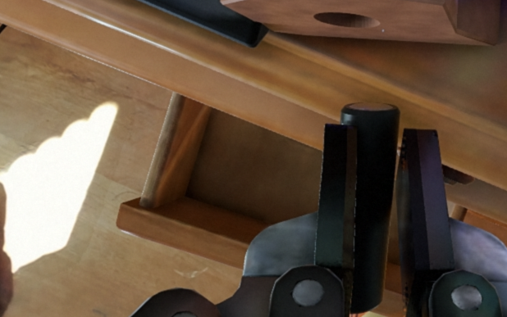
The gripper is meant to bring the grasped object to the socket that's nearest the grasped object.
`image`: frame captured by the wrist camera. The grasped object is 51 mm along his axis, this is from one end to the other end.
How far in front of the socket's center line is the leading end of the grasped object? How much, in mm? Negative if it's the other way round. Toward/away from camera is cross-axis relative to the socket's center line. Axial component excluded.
2.1

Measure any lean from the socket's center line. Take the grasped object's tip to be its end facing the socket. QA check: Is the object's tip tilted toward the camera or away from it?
The tip is tilted 14° toward the camera.

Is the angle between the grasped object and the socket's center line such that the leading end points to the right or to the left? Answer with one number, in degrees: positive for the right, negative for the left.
0

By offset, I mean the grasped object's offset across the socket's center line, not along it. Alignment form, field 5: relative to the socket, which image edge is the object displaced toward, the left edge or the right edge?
Right edge

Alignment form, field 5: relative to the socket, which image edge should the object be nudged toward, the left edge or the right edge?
Left edge

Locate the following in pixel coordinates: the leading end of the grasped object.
(371,105)

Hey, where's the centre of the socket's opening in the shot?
(347,20)

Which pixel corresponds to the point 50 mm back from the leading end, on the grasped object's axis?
(361,304)

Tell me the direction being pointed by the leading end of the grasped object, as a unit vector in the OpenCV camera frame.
[0.06, -0.96, -0.26]

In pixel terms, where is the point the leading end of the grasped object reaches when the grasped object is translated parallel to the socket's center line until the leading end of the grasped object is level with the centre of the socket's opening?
(375,20)

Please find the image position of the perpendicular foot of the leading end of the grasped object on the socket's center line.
(343,104)
